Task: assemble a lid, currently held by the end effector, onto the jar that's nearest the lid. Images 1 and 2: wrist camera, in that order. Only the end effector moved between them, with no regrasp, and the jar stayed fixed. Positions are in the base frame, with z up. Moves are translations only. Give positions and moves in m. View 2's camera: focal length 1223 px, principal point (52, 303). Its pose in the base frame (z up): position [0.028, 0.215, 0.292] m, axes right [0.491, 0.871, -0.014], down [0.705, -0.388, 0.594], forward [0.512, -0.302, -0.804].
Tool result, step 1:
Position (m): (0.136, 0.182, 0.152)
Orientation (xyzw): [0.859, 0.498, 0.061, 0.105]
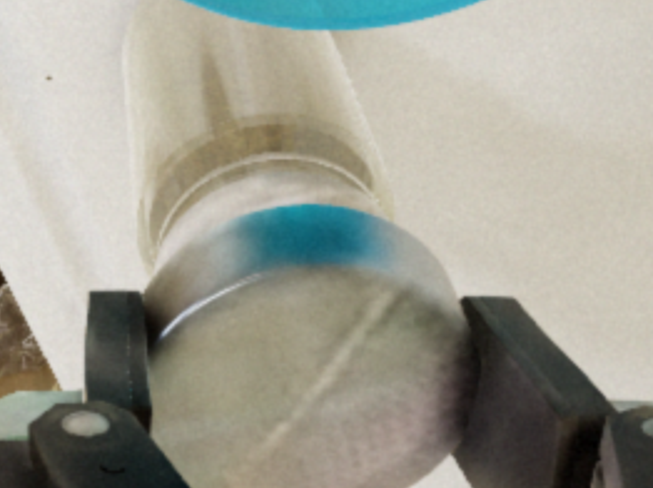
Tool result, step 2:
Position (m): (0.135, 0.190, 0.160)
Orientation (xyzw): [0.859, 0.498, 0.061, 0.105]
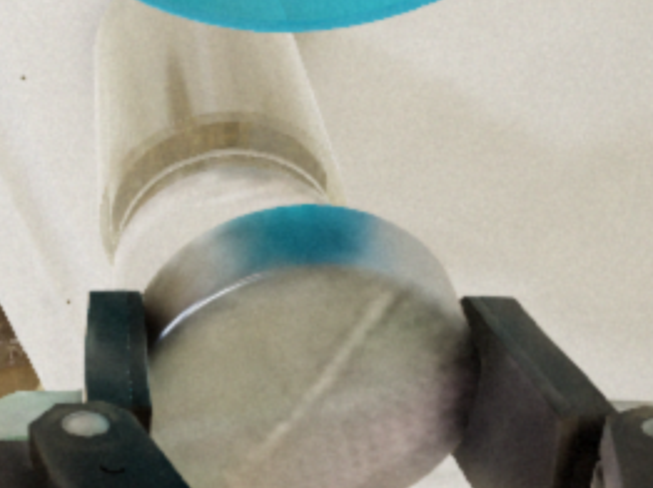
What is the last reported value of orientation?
[0.859, 0.498, 0.061, 0.105]
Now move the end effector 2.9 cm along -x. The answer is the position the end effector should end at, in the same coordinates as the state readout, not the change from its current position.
(0.106, 0.190, 0.160)
